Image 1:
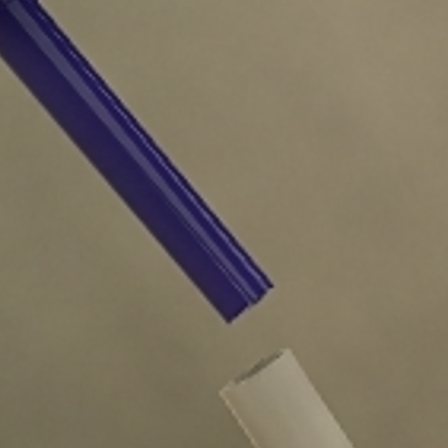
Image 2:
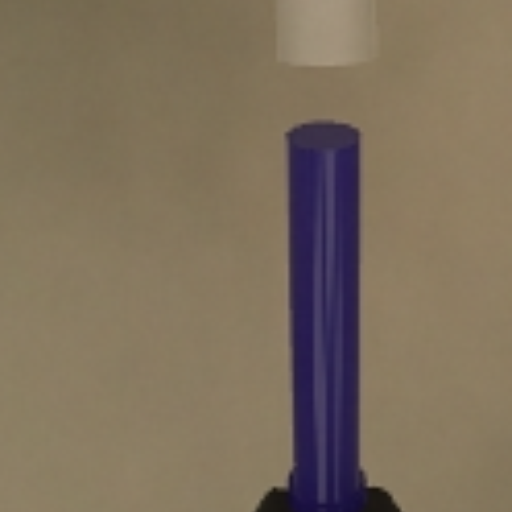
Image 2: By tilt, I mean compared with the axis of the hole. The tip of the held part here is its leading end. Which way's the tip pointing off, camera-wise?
Toward the camera.
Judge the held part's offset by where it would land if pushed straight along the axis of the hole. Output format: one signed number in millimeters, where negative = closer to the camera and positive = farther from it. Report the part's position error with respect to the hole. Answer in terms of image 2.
-3.9
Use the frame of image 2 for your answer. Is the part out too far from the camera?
No
